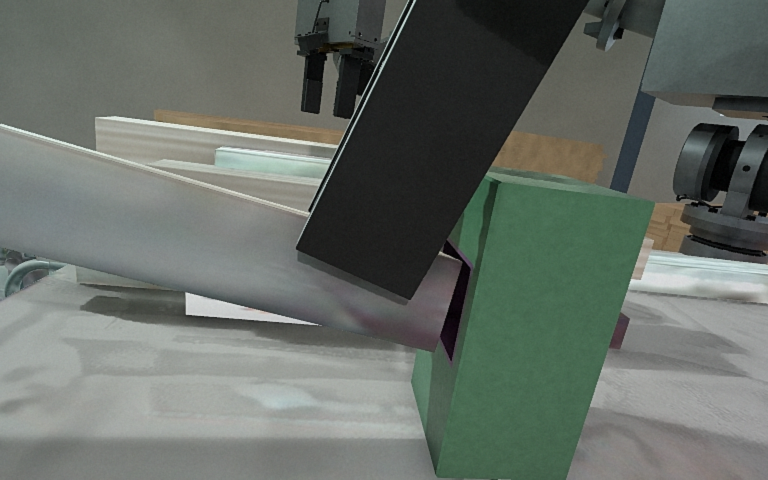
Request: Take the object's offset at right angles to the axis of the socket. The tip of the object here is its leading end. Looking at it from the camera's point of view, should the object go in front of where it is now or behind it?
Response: behind
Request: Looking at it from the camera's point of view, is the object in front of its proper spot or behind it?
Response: front
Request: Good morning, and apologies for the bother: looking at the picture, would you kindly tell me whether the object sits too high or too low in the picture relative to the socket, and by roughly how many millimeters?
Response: Too low, by 0.7 mm
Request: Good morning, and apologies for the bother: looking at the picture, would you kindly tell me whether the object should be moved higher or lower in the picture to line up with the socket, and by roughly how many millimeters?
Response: Higher, by 0.7 mm
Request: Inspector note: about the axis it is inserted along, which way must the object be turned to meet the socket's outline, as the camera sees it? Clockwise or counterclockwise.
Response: clockwise
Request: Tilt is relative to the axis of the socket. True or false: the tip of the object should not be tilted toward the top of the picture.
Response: False
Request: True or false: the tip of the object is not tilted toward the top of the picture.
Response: True
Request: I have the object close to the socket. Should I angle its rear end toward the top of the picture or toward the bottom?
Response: Bottom
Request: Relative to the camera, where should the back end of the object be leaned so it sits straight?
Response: Away from the camera
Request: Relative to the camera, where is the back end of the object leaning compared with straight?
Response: Toward the camera
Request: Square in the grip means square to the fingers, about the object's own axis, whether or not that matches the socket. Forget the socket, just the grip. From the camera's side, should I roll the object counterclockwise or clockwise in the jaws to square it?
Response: clockwise
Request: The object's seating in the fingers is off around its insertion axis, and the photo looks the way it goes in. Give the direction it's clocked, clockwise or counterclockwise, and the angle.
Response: counterclockwise, 13°
